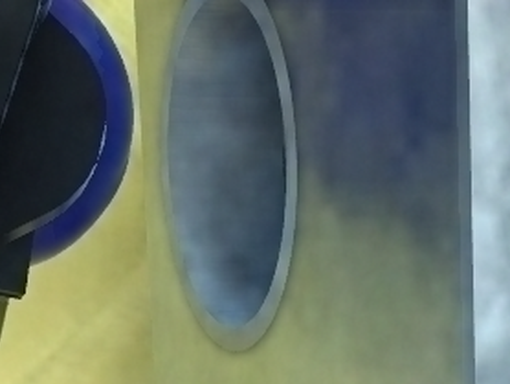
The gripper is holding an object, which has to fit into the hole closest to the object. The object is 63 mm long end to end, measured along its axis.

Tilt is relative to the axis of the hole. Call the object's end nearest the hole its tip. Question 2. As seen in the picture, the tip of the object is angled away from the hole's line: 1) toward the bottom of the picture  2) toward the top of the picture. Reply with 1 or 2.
1

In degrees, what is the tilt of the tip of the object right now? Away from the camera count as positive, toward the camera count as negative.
-19°

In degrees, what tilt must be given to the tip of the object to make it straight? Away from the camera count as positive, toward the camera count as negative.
+19°

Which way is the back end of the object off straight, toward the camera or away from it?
Away from the camera, by 19°.

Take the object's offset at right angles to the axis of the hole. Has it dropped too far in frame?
No

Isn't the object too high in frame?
Yes

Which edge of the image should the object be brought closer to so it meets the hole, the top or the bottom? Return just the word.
bottom

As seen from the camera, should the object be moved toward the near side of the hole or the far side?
near
